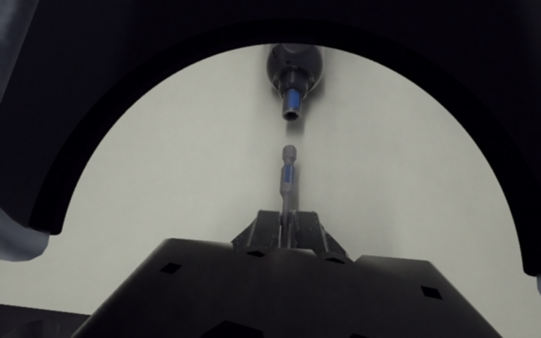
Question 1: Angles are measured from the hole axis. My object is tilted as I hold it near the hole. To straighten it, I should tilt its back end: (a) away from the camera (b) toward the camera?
a
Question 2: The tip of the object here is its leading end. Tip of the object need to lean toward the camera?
Yes
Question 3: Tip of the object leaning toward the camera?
No
